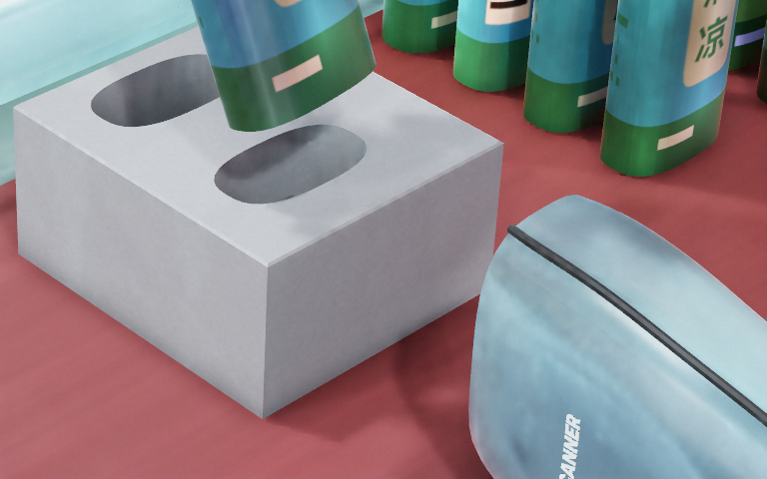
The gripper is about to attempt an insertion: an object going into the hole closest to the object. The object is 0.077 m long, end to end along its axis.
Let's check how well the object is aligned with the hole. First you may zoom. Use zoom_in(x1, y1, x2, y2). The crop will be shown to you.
zoom_in(90, 0, 450, 360)
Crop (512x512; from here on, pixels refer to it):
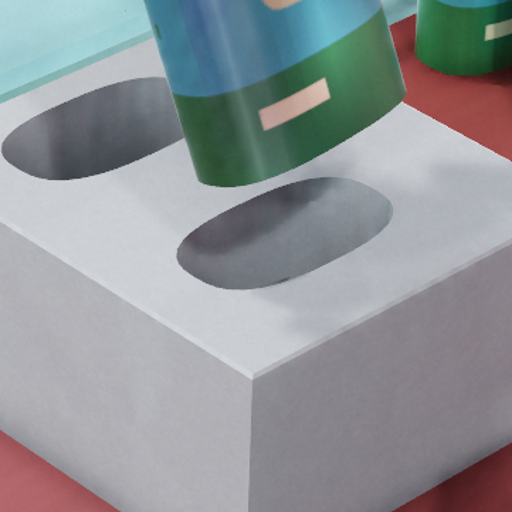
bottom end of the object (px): [302, 133]
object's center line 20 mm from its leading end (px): [268, 16]
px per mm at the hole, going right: 6.2
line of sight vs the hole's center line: 57.2°
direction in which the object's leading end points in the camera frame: [0.25, 0.88, 0.40]
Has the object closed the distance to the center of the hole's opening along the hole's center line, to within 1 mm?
no
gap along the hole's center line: 20 mm
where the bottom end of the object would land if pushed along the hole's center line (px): [298, 238]
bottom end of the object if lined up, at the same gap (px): [290, 126]
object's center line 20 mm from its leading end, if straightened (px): [307, 22]
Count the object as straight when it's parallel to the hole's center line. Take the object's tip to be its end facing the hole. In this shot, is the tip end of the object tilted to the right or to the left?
It's tilted to the right.
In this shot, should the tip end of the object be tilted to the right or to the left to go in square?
It should be tilted to the left.
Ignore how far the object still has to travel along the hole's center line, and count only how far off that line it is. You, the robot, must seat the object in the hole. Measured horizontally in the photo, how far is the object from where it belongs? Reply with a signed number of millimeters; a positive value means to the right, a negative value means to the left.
+2 mm
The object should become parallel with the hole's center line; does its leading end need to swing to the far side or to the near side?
far side
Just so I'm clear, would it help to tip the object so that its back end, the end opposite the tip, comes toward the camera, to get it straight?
Yes
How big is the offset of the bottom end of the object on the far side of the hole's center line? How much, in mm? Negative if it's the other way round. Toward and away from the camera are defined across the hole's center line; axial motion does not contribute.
-2
